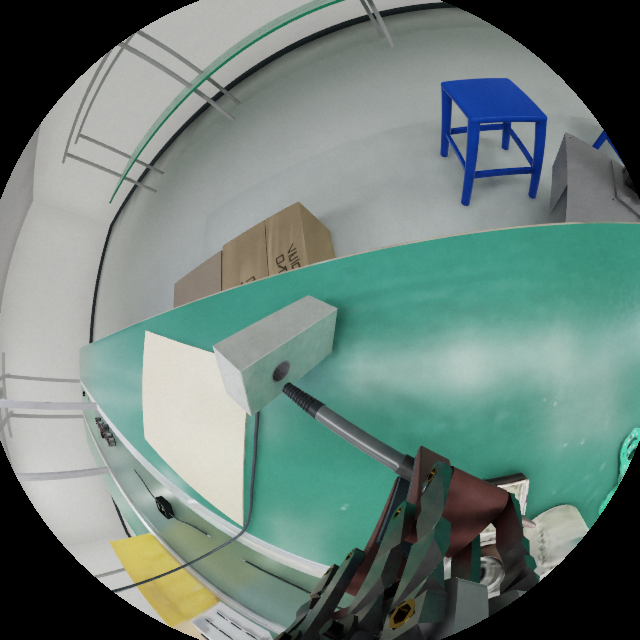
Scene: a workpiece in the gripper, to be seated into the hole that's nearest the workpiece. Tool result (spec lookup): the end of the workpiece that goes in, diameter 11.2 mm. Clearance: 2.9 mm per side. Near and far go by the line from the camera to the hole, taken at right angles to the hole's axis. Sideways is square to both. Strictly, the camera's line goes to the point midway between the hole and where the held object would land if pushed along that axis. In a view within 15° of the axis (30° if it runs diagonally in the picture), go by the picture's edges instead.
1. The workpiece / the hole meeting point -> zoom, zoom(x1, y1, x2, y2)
zoom(220, 340, 330, 450)
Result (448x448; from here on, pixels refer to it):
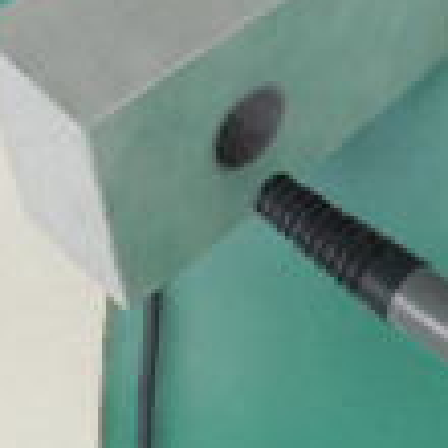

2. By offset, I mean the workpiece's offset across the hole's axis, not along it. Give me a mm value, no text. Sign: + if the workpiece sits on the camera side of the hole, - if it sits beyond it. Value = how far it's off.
6.9

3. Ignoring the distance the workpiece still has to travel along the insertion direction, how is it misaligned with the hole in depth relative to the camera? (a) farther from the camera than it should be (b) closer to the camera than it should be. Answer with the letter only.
b

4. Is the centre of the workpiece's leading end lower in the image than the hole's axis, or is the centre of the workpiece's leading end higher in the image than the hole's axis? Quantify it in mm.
6.9 mm lower

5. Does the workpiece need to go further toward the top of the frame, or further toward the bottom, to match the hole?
Further toward the top

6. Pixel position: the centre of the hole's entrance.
(249, 129)

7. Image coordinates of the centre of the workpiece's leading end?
(267, 190)

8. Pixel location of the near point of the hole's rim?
(229, 113)

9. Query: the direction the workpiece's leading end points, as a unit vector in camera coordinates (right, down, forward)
[-0.77, -0.40, 0.49]

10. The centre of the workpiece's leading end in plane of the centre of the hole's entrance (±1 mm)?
No

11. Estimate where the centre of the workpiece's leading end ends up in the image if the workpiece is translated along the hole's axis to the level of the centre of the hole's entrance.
(210, 147)
